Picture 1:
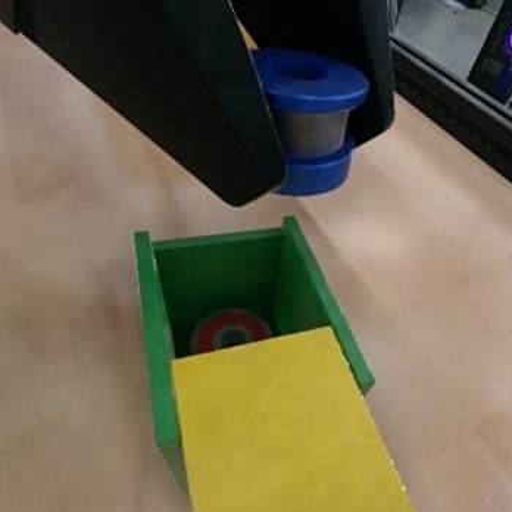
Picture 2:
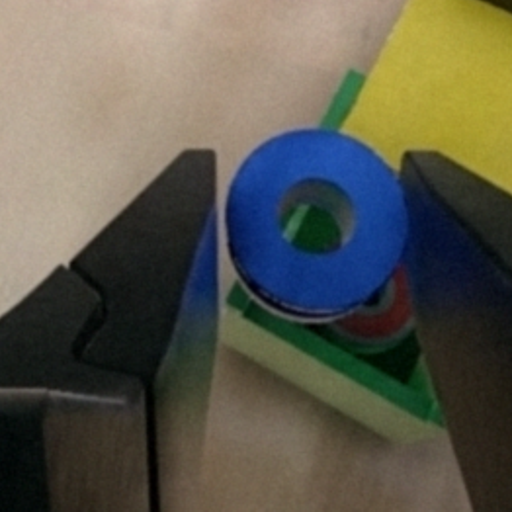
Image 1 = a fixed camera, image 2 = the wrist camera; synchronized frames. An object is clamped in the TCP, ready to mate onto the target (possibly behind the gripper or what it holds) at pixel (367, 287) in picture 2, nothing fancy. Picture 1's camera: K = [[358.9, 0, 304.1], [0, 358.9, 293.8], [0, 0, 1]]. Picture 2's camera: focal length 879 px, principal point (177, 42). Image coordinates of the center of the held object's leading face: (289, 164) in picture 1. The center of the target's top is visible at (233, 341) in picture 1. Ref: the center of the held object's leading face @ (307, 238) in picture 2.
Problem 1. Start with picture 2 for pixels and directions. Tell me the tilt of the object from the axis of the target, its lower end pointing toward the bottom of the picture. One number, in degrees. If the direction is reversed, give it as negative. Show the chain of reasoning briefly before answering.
Lower end at (307, 238)
10 mm back along its center line: (313, 222)
If it were straight, that would be at (315, 215)
The difference has a component of 7.1 px toward the bottom of the picture
At about 8.68 px/mm, that's 7.1 / 8.68 = 0.8 mm
Its tail end leans asin(0.8 / 10) = 5° that way, so its lower end points toward the top of the picture
Answer: -5

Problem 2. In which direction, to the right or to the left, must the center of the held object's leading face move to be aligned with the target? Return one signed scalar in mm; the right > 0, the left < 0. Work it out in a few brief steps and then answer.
Lower end at (307, 238), target at (367, 287)
Gap along the axis ≈ 39.1 mm
Pushed straight on, it lands at (283, 300)
Its miss has a component of 84.7 px to the left
Scale that way ≈ 6.15 px/mm
Offset = 84.7 / 6.15 = 13.8 mm
Answer: 13.8

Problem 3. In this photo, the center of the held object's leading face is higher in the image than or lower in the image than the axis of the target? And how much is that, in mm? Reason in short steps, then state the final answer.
Lower end at (307, 238), target at (367, 287)
Gap along the axis ≈ 39.1 mm
Pushed straight on, it lands at (283, 300)
Its miss has a component of 12.8 px toward the bottom of the picture
Scale that way ≈ 6.26 px/mm
Offset = 12.8 / 6.26 = 2.0 mm
Answer: lower, 2.0 mm

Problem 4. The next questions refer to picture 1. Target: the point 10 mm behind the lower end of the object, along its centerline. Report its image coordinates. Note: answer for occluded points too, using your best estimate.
(295, 100)

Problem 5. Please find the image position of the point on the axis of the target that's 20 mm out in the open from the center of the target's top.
(234, 286)

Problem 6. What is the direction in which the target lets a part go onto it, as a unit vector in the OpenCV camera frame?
[-0.16, 0.61, 0.77]

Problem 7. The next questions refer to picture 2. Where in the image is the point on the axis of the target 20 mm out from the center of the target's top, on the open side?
(389, 258)

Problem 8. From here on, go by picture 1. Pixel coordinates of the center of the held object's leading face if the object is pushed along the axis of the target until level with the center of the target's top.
(269, 303)
